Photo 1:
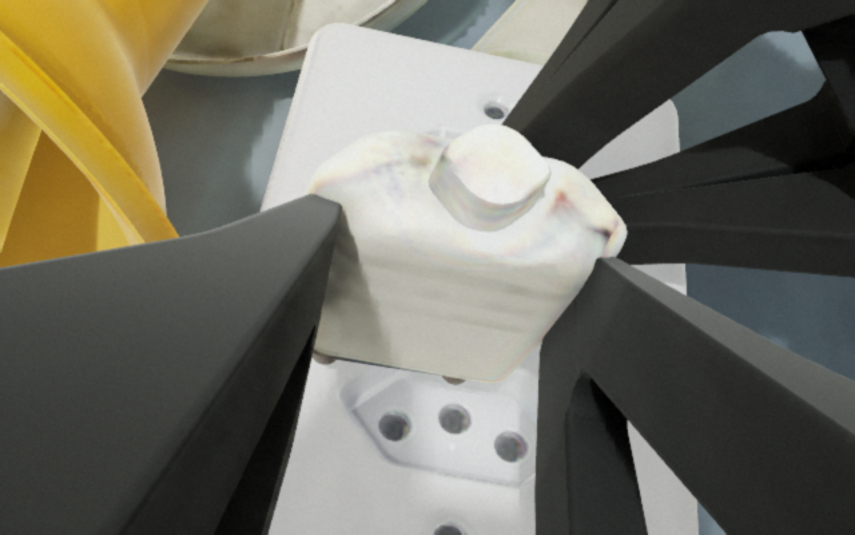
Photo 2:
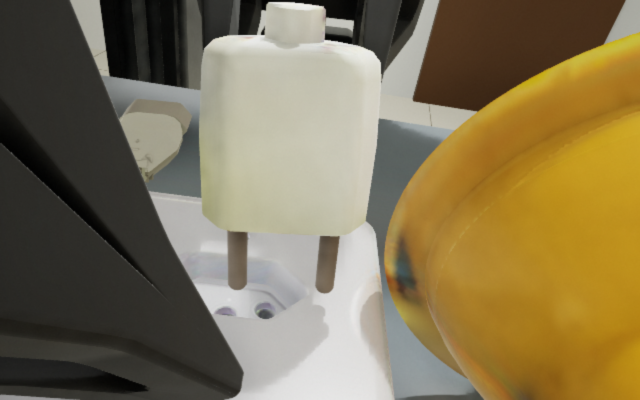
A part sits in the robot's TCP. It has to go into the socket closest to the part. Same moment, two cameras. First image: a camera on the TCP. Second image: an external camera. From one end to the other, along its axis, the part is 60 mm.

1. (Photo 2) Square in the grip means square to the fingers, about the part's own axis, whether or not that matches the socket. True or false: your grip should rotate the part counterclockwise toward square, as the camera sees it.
False
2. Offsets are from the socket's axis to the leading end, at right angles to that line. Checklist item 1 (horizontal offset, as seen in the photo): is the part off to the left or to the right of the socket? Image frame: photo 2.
Right
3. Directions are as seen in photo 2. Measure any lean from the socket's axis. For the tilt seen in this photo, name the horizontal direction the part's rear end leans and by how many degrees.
Left, 3°
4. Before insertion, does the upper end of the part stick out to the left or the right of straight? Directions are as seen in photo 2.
left
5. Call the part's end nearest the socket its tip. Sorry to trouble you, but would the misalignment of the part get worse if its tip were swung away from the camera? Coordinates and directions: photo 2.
No
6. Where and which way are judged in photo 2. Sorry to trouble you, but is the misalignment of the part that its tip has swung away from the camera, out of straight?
No
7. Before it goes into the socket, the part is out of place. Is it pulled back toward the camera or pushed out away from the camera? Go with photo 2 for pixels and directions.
Pulled back
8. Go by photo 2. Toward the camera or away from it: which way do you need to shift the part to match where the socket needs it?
Away
